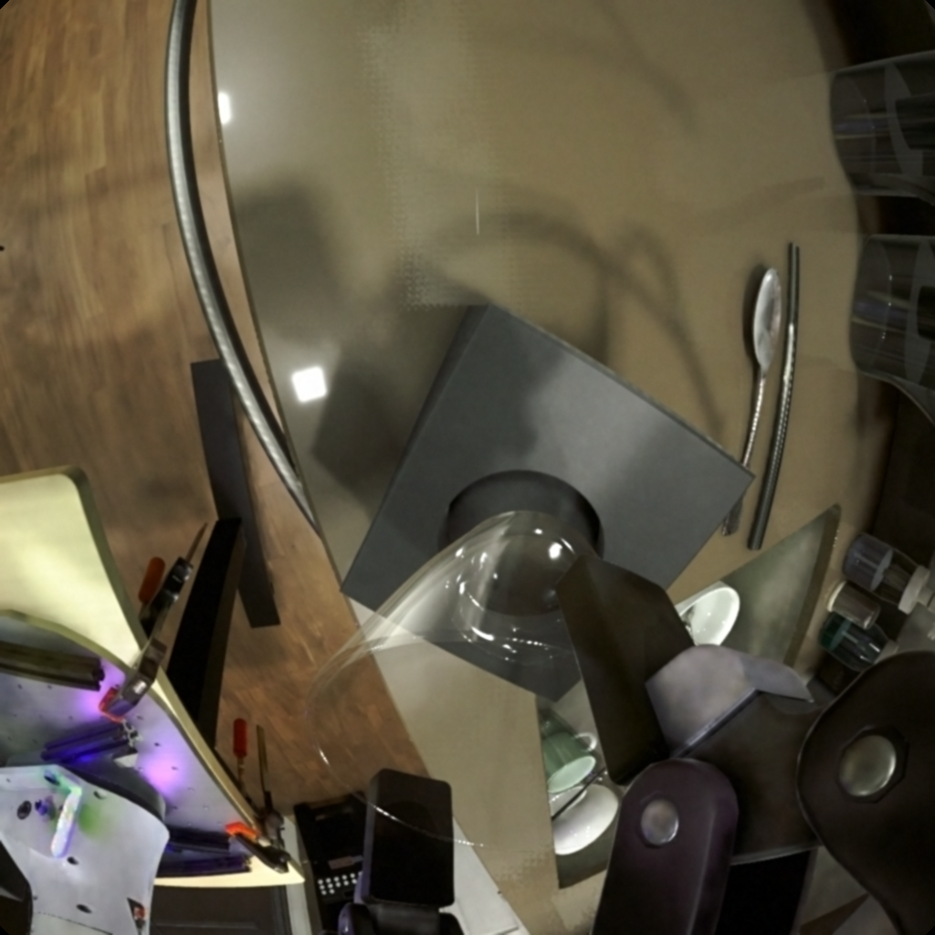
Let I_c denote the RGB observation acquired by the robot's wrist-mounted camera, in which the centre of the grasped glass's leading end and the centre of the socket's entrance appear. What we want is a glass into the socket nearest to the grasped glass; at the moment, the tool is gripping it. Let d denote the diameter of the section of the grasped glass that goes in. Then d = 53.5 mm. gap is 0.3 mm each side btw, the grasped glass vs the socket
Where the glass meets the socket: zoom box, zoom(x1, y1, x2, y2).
zoom(200, 330, 740, 870)
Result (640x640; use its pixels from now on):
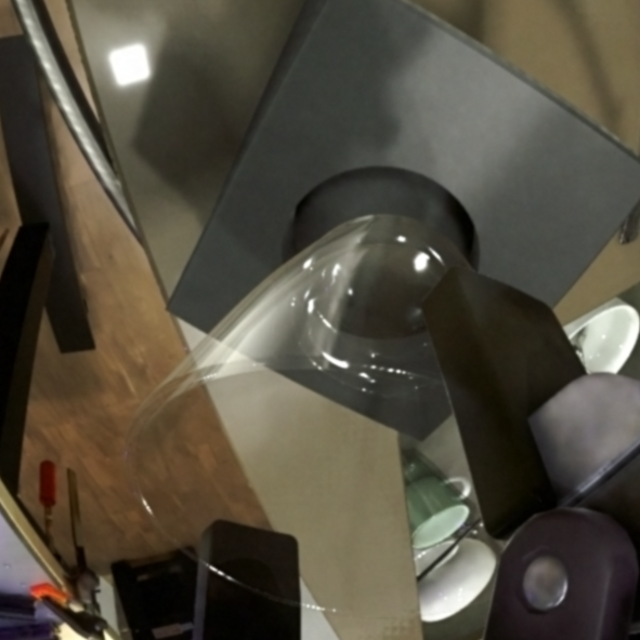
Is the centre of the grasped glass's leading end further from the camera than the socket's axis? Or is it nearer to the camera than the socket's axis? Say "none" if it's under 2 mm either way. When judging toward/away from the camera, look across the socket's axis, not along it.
Further
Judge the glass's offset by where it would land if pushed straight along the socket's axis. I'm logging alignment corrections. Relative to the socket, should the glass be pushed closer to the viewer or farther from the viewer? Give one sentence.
It should be pushed closer to the viewer.
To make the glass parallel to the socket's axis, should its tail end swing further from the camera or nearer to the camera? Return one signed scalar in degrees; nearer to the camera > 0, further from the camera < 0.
0
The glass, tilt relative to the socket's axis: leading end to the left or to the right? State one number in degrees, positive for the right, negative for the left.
1
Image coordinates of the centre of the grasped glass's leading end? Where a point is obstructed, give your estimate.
(385, 287)
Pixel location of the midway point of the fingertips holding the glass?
(335, 411)
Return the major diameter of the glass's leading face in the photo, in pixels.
166 px
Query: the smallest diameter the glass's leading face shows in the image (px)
138 px
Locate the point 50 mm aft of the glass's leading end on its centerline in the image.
(364, 422)
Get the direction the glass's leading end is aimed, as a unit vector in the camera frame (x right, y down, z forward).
[0.19, -0.33, 0.92]
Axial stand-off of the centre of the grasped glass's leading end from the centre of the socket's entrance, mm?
2.5 mm
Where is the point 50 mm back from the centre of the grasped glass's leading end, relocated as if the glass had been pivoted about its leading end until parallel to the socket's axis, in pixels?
(368, 421)
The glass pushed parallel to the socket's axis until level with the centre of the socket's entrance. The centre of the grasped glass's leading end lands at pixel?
(385, 282)
